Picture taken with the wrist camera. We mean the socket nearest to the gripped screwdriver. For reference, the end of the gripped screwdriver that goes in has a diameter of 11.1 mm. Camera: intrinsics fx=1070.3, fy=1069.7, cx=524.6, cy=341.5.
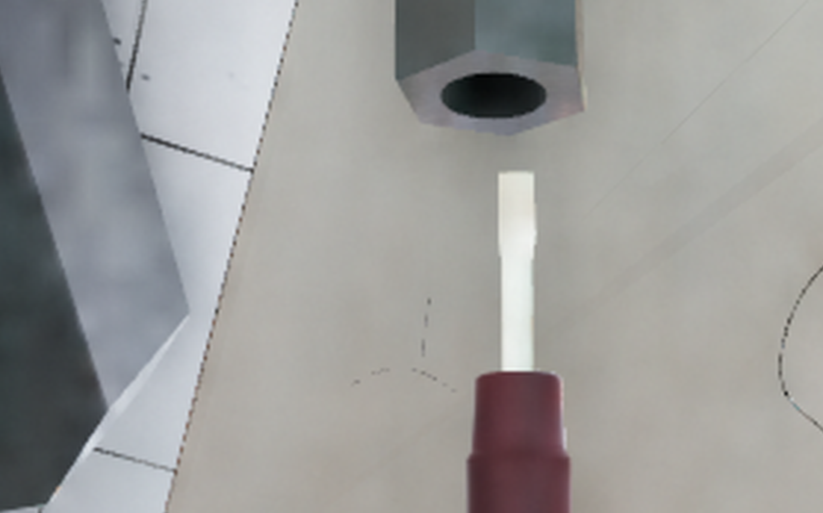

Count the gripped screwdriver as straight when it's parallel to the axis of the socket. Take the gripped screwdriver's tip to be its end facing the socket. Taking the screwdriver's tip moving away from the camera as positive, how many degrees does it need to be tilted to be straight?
5°
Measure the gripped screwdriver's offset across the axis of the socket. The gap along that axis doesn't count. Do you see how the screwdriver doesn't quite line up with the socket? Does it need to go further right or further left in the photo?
It needs to go further left.
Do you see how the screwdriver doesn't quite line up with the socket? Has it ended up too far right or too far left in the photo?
It's ended up too far right.
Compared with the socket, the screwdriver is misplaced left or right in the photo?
Right
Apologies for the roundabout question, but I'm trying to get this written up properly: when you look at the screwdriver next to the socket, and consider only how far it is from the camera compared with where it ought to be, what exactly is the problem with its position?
It's too close to the camera
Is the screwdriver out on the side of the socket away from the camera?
No
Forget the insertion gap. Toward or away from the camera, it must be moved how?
Away from the camera
